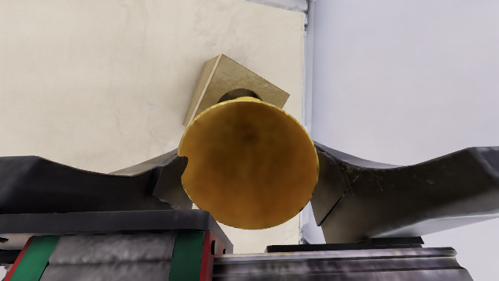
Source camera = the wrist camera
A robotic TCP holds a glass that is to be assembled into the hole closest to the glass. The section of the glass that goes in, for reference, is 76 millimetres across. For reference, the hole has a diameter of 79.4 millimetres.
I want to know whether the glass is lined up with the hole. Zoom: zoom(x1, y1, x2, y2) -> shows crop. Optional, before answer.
zoom(190, 60, 380, 250)
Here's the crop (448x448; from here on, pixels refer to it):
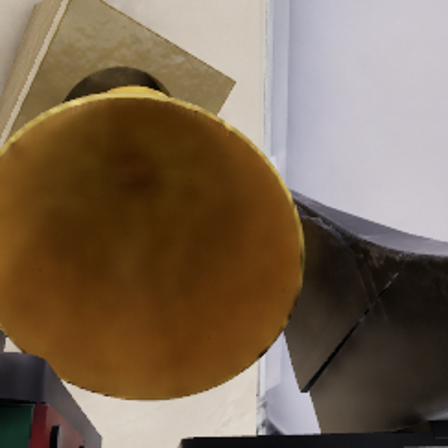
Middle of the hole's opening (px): (119, 131)
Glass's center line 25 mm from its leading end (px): (133, 156)
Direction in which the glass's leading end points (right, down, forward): [-0.03, -0.26, 0.97]
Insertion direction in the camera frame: [-0.26, -0.37, 0.89]
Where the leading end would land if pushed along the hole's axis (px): (128, 143)
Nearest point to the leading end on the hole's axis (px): (124, 136)
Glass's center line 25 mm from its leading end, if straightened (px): (143, 162)
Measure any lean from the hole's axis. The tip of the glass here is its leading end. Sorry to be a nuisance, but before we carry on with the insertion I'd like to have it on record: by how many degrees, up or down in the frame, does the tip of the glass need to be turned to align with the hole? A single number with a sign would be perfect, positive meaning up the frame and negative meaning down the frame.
+7.6°
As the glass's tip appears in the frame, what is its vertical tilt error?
Tip tilted down
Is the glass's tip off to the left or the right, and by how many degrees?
The right, 13.0°
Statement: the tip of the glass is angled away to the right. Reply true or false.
true
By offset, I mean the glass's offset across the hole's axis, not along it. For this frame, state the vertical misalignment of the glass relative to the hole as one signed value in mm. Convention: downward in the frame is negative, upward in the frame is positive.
-8.3 mm
